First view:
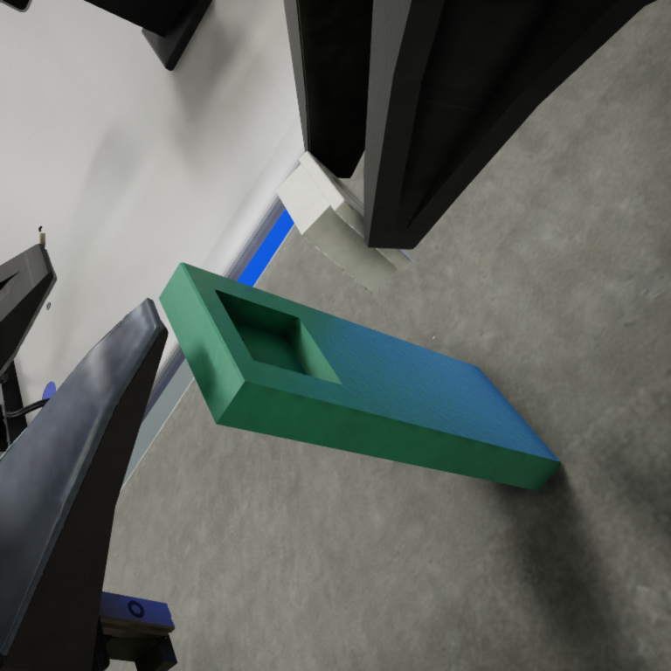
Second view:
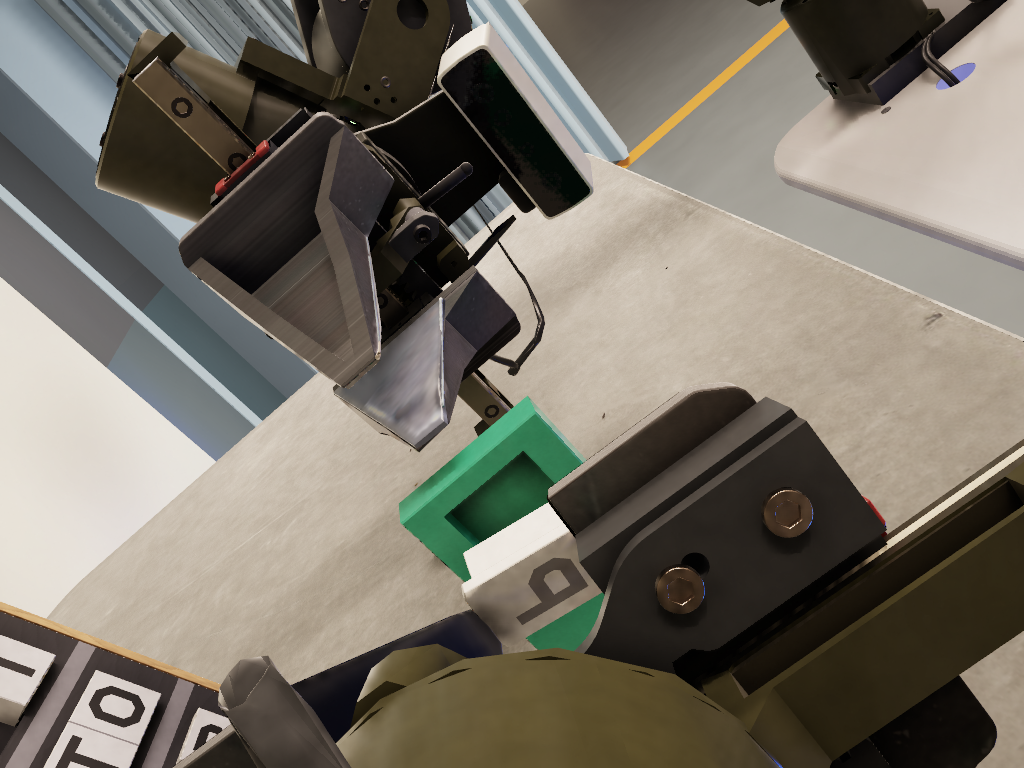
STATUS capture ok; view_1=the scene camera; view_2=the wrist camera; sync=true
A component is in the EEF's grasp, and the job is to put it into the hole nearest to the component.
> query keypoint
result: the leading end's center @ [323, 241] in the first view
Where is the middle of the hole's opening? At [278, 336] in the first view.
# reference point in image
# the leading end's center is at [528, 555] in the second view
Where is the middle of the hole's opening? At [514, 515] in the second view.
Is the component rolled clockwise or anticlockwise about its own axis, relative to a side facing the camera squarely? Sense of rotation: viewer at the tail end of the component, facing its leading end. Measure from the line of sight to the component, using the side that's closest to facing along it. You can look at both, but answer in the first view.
anticlockwise
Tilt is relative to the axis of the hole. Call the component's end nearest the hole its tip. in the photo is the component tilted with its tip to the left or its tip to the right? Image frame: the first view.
left
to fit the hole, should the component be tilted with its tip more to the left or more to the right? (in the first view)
right
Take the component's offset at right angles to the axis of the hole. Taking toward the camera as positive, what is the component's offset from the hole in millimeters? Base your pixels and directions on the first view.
0.9 mm
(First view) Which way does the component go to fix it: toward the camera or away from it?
Away from the camera, 0.9 mm.
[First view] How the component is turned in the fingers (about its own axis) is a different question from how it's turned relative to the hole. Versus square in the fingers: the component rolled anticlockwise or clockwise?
clockwise
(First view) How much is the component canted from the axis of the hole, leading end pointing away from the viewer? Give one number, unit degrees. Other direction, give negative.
-7
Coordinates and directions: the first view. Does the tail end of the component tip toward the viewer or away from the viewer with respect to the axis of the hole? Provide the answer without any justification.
away
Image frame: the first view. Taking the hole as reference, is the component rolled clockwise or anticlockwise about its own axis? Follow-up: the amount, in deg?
10 deg clockwise
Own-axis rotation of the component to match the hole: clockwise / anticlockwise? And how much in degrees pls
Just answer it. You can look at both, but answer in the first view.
10 deg anticlockwise
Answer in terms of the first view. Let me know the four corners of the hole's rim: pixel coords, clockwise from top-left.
[214, 289], [298, 317], [343, 385], [253, 360]
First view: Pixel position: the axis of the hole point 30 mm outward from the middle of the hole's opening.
[351, 228]
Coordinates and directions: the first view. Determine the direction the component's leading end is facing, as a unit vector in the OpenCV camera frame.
[-0.69, 0.69, 0.21]
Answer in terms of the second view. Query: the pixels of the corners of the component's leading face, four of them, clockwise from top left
[462, 552], [552, 499], [590, 557], [506, 607]
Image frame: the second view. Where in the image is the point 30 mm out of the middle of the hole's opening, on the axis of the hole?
[537, 582]
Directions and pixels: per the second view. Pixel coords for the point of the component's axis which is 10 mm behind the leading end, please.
[541, 585]
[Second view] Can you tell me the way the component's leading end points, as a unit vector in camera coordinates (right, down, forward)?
[-0.27, -0.49, 0.82]
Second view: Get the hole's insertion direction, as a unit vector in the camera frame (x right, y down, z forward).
[-0.16, -0.35, 0.92]
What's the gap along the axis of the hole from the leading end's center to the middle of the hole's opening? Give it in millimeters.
24.3 mm
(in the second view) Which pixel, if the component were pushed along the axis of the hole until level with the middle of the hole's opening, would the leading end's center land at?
[511, 504]
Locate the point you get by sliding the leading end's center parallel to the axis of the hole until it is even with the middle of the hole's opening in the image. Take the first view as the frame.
[264, 329]
